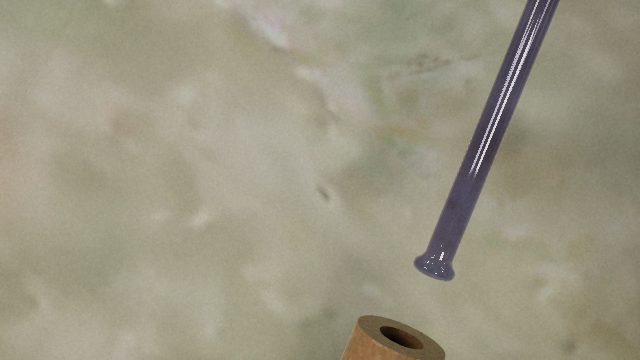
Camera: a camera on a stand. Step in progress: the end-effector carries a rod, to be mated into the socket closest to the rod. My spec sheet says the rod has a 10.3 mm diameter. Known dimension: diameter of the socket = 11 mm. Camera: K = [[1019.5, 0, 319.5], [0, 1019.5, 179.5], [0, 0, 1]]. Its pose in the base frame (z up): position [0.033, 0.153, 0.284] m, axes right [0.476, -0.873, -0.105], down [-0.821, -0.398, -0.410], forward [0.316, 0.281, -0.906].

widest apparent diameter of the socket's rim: 48 px
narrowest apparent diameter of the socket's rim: 14 px
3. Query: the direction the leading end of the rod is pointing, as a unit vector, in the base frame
[-0.87, -0.01, -0.50]
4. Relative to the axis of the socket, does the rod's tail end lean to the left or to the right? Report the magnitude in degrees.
left, 1°
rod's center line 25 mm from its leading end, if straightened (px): [472, 177]
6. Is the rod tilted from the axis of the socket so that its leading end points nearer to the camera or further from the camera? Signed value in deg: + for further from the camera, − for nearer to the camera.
-1
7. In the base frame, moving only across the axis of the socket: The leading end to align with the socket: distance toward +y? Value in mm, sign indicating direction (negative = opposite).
0.1
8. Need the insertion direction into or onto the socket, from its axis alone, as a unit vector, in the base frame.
[-0.86, 0.00, -0.51]
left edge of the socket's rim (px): [379, 328]
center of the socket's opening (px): [401, 337]
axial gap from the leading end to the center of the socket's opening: 15.5 mm
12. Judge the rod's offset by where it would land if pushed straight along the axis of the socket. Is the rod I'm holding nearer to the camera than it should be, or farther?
It's farther than it should be.
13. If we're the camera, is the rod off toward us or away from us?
away from us
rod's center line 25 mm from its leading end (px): [471, 176]
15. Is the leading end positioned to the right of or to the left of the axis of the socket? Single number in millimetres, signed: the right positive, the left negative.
0.8
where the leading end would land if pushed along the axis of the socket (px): [406, 333]
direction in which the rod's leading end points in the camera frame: [-0.35, 0.92, 0.17]
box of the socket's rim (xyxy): [379, 326, 423, 349]
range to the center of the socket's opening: 24.0 cm
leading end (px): [431, 275]
